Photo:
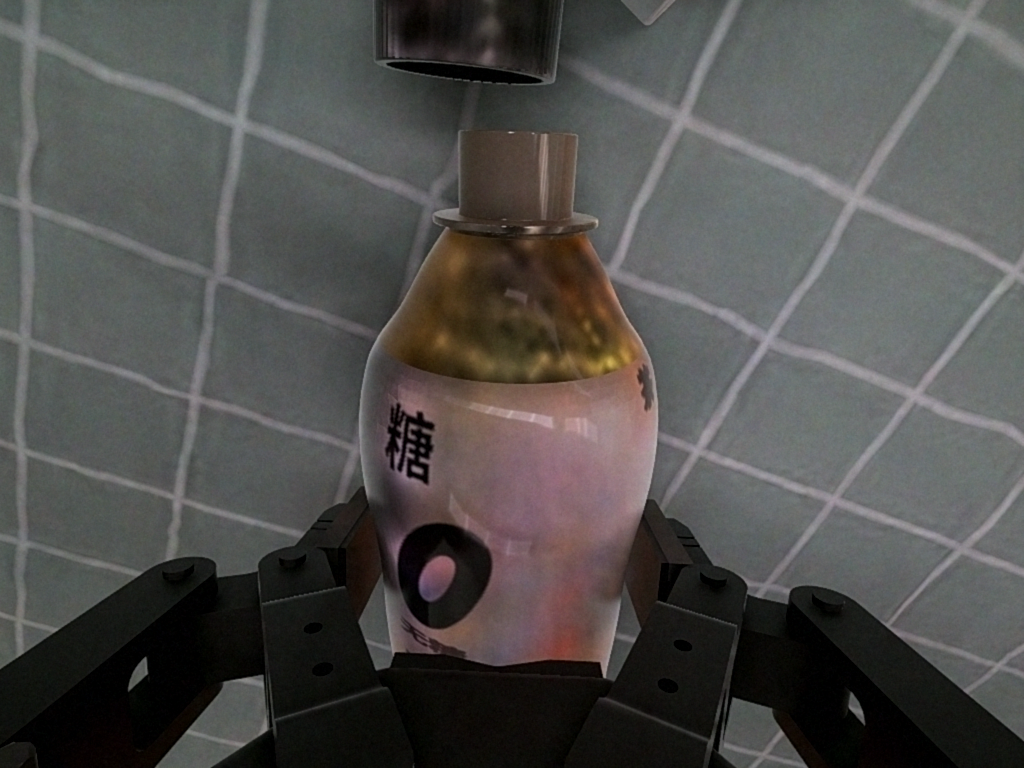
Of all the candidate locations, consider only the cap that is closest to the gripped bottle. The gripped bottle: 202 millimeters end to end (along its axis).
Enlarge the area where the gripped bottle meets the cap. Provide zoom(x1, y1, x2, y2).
zoom(240, 40, 750, 550)
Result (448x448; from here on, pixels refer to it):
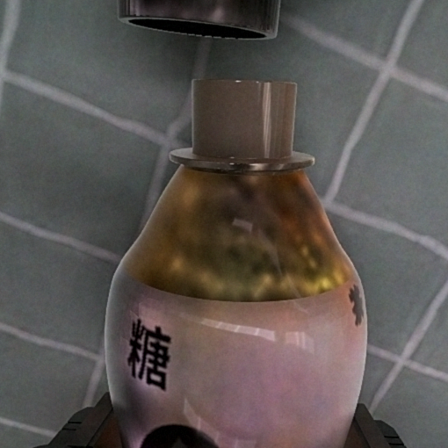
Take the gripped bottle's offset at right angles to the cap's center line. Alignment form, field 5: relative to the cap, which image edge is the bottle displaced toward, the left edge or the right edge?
Right edge
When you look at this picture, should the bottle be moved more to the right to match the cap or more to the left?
left
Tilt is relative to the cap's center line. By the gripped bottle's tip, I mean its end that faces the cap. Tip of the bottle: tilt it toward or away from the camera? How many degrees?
Toward, 2°
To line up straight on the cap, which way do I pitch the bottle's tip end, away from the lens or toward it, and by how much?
Toward the lens, 2°
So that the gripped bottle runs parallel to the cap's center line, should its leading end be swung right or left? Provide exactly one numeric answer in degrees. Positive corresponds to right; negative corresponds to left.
+3
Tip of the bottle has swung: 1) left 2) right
1
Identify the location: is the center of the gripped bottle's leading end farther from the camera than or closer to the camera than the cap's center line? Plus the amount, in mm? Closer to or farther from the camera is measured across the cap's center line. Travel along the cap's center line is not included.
0 mm
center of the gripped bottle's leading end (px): (244, 81)
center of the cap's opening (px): (198, 29)
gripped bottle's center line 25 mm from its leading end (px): (241, 200)
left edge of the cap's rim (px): (128, 22)
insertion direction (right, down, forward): [0.09, -0.91, -0.42]
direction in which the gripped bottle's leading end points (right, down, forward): [0.03, -0.92, -0.39]
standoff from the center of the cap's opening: 9 mm
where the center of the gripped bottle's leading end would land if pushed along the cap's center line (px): (248, 34)
